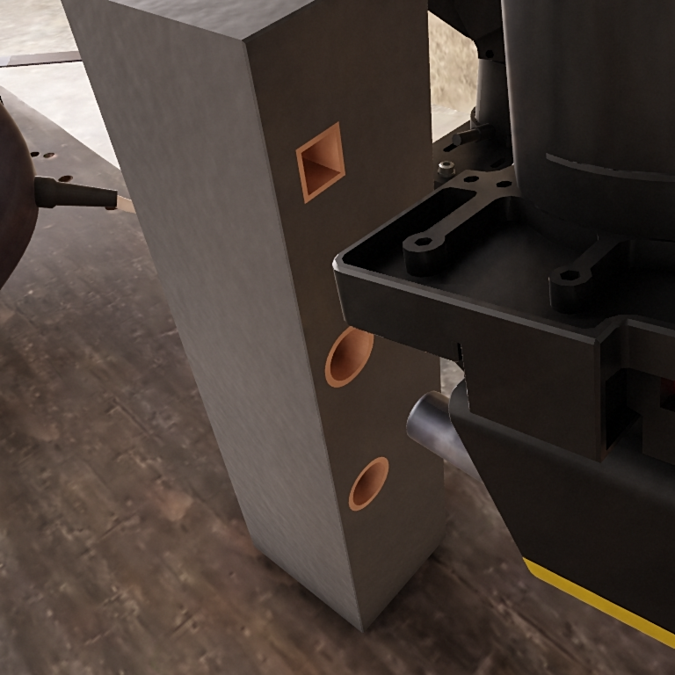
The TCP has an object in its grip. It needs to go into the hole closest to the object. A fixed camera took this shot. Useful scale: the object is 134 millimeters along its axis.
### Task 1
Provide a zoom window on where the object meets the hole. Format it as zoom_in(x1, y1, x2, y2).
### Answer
zoom_in(300, 310, 500, 510)
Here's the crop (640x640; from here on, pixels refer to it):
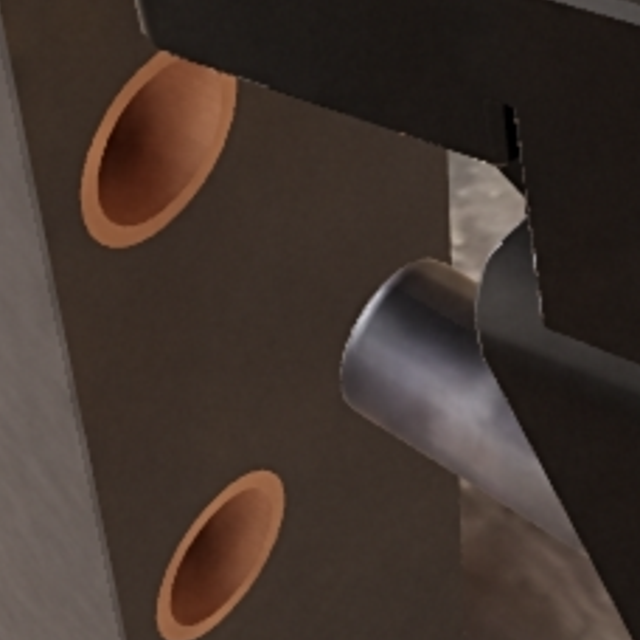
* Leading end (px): (387, 330)
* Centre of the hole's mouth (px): (160, 142)
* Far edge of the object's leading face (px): (417, 345)
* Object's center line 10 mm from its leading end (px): (489, 389)
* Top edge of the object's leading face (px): (429, 255)
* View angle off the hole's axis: 59°
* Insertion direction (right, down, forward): [-0.74, -0.40, 0.54]
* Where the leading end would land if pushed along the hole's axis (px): (160, 199)
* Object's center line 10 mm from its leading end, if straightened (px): (488, 388)

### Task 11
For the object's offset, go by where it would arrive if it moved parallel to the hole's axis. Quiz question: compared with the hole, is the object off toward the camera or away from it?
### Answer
Away from it

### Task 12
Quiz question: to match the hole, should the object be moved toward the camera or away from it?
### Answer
Toward it
